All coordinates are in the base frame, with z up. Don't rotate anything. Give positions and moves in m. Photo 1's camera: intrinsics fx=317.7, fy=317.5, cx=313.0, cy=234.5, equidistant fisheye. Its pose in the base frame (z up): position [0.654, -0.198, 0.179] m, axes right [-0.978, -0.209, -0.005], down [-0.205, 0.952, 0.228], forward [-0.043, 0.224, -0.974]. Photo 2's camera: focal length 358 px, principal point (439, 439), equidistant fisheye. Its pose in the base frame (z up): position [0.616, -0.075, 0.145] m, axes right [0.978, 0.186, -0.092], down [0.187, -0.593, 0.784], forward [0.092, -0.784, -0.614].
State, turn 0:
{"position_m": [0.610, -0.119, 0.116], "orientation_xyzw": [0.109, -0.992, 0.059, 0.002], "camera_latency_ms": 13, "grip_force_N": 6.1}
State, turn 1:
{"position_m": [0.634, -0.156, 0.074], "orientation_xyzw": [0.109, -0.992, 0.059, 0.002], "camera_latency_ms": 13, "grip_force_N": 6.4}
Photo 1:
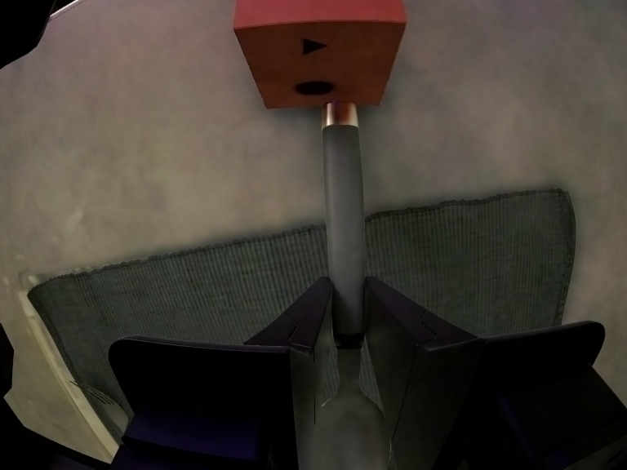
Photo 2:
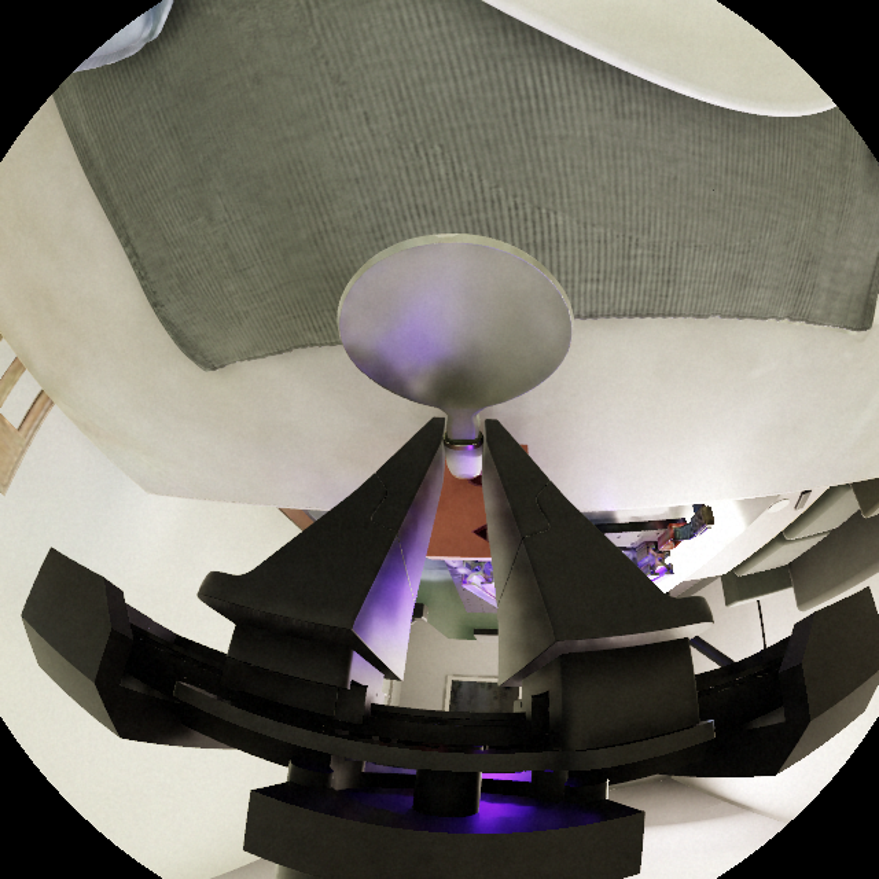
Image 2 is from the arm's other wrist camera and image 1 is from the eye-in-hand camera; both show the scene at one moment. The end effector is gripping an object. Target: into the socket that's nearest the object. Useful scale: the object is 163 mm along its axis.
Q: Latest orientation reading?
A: [0.109, -0.992, 0.059, 0.002]

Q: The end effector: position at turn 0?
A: [0.610, -0.119, 0.116]

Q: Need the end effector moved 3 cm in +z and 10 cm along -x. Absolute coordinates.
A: [0.534, -0.156, 0.104]

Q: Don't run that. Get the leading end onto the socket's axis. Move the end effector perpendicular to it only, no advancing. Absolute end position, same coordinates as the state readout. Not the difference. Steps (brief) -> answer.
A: Now at [0.634, -0.156, 0.074]
Move by [0.010, 0.003, -0.001]
x: 0.634 + 0.010 = 0.644
y: -0.156 + 0.003 = -0.153
z: 0.074 - 0.001 = 0.073
Answer: [0.644, -0.153, 0.073]
